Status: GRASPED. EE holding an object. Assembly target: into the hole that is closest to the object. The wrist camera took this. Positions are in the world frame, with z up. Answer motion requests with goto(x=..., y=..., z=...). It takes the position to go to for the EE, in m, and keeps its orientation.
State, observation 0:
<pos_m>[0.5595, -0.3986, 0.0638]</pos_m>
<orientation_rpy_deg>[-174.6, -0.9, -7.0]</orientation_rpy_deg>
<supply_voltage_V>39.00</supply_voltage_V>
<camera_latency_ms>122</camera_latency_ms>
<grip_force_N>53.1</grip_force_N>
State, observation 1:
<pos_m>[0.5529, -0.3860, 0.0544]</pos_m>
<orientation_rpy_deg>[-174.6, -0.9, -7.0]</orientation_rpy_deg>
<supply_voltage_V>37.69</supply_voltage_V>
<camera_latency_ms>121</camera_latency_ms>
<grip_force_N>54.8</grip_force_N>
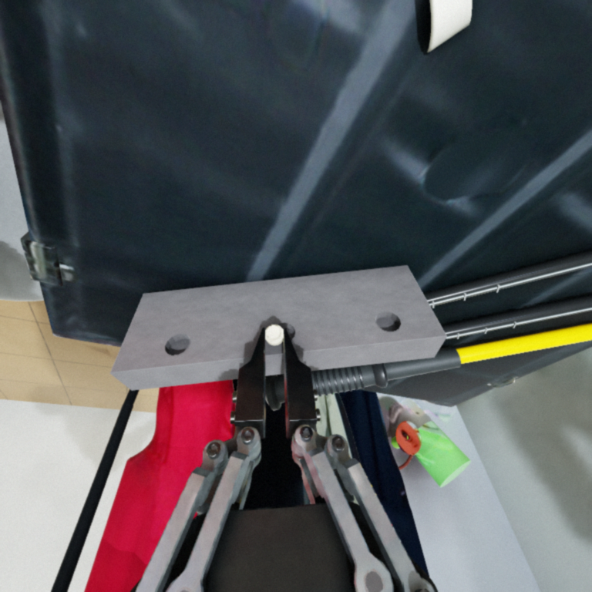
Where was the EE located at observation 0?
[0.5595, -0.3986, 0.0638]
